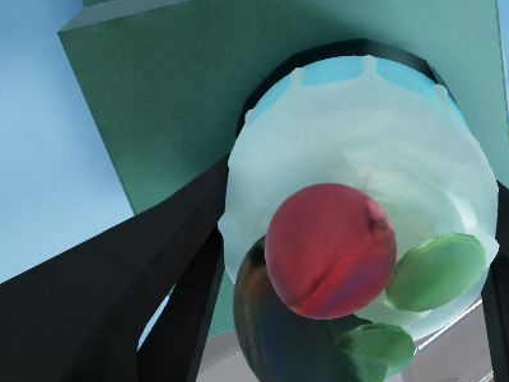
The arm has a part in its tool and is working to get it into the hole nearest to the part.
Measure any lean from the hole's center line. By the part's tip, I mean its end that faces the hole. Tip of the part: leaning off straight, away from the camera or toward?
Away

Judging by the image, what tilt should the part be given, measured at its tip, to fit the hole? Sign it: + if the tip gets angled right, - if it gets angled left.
-9°

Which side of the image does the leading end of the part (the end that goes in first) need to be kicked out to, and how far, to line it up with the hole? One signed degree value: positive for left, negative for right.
9°

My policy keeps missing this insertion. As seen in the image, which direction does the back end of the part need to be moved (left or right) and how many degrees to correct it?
Right, 9 degrees
